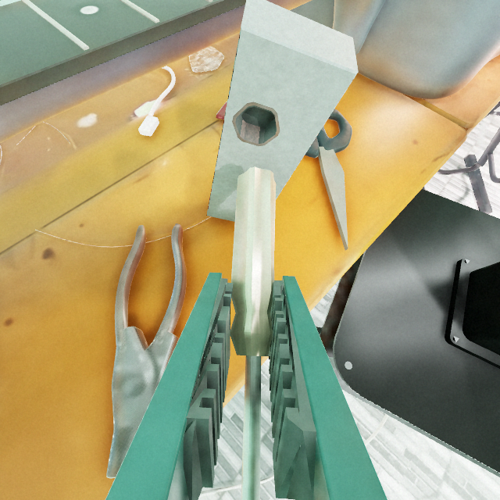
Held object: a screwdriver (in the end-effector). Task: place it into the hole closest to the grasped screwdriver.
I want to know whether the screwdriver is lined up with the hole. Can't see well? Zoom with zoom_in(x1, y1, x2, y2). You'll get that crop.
zoom_in(60, 60, 360, 360)
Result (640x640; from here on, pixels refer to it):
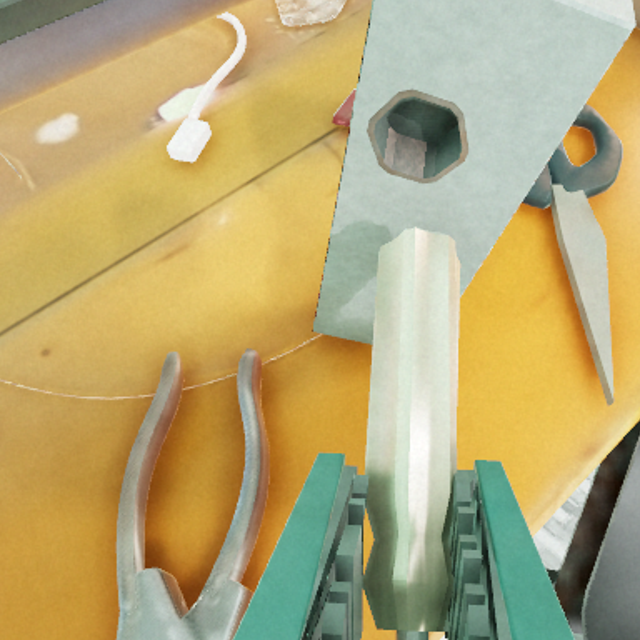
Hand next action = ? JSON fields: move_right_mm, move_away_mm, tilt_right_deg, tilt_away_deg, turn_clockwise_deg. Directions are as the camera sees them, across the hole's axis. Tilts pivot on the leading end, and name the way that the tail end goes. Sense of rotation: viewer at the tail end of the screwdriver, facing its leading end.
{"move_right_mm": -2.6, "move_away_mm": -7.7, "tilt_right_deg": -3, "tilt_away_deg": 1, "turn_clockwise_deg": 0}
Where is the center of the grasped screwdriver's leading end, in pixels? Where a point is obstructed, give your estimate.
(420, 246)
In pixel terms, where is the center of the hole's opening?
(418, 141)
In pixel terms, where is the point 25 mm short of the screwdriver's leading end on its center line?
(417, 358)
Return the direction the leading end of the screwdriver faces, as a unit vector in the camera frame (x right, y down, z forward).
[0.03, -0.91, 0.41]
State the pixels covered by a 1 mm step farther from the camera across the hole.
4.6
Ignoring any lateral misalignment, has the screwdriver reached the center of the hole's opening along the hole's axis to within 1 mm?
no
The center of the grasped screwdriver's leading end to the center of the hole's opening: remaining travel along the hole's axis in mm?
19.1 mm
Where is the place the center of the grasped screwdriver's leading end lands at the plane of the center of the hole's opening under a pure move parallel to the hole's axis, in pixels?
(427, 175)
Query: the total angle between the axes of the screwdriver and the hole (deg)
4
